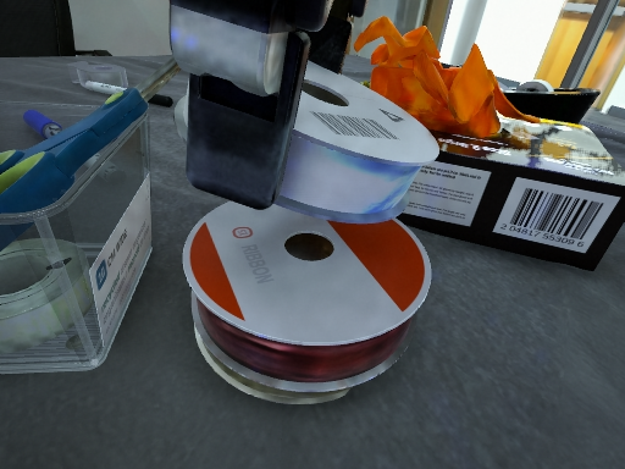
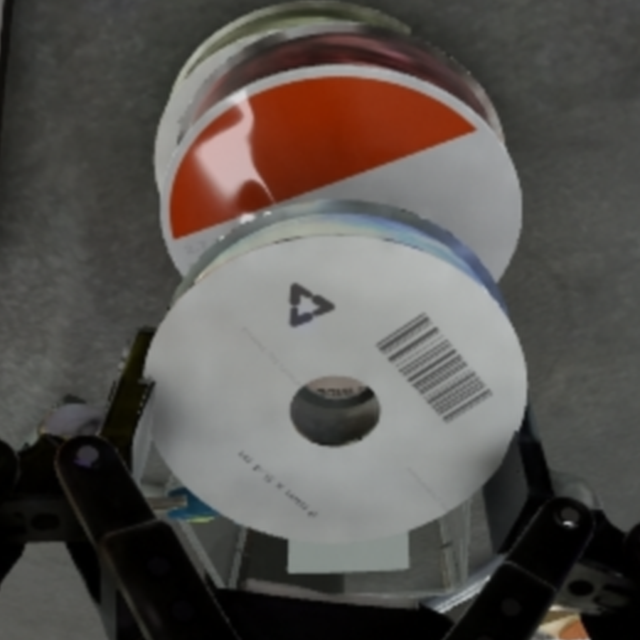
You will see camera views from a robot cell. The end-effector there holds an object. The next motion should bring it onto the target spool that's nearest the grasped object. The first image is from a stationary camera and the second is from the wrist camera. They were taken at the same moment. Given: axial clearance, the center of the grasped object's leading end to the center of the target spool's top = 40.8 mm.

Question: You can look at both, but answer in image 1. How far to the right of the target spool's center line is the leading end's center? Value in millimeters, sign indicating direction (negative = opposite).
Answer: -6.3
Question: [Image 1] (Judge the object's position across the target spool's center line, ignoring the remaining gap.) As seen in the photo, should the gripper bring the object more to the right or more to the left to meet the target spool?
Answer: It should bring it more to the right.
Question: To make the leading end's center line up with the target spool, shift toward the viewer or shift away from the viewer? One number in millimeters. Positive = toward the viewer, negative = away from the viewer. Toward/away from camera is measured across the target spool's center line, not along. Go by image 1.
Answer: +0.2
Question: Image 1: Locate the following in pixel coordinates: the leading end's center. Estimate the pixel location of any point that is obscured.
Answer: [300, 147]
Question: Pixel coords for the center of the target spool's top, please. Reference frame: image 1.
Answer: [309, 244]
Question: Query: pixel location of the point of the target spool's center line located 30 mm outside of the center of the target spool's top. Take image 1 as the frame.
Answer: [315, 177]
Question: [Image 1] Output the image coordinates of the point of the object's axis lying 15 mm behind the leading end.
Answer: [316, 106]
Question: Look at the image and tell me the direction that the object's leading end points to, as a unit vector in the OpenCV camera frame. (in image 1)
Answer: [-0.36, 0.75, 0.55]
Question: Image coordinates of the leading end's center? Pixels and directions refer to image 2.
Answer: [337, 363]
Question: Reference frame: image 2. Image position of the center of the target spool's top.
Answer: [340, 231]
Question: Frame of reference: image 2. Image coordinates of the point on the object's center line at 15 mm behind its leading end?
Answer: [337, 400]
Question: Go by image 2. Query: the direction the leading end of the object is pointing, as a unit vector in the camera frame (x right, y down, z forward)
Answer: [0.04, -0.29, 0.96]
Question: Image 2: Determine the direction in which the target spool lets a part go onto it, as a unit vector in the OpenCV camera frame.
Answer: [0.06, -0.55, 0.83]
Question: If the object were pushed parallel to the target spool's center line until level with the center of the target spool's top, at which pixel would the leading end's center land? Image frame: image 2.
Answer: [339, 249]
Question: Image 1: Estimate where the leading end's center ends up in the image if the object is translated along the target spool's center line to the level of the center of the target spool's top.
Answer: [294, 242]
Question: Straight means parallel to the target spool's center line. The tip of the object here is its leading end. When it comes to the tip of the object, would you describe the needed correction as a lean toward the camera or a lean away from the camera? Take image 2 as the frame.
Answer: Toward
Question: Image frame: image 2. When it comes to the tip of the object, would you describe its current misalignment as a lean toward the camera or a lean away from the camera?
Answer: Away
